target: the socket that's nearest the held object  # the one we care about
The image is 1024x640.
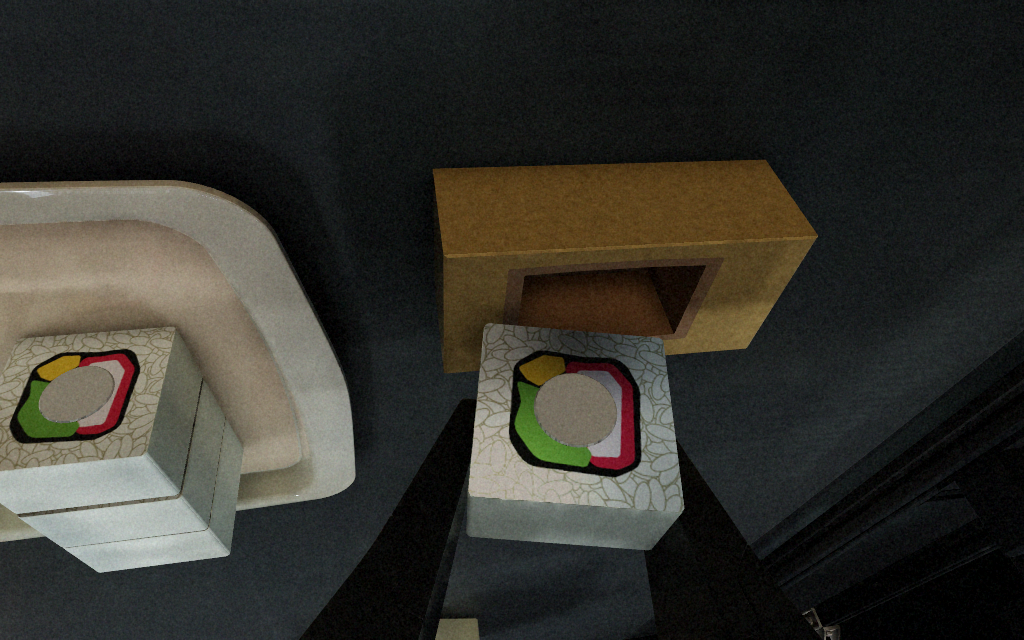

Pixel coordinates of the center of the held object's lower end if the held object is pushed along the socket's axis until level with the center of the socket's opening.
(557, 322)

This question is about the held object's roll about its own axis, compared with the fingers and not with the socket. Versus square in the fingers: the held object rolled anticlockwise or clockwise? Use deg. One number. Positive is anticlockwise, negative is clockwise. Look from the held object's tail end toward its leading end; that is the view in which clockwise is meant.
0

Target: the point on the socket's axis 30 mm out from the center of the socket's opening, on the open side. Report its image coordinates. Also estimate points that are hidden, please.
(644, 420)

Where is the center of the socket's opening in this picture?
(606, 307)

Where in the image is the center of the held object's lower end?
(566, 358)

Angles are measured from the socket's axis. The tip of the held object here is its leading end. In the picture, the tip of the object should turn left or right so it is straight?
left

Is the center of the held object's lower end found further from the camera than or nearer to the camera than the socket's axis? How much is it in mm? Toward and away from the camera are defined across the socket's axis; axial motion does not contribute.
0.3 mm further

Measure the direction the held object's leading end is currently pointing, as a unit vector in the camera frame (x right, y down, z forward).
[0.05, -0.79, 0.61]

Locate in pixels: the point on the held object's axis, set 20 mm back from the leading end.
(567, 440)

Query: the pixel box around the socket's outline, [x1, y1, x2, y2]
[514, 263, 707, 347]

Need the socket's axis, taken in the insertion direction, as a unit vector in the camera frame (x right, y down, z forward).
[-0.16, -0.77, 0.62]

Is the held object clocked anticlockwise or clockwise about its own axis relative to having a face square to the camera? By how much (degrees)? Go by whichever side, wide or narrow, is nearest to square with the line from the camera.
9° clockwise
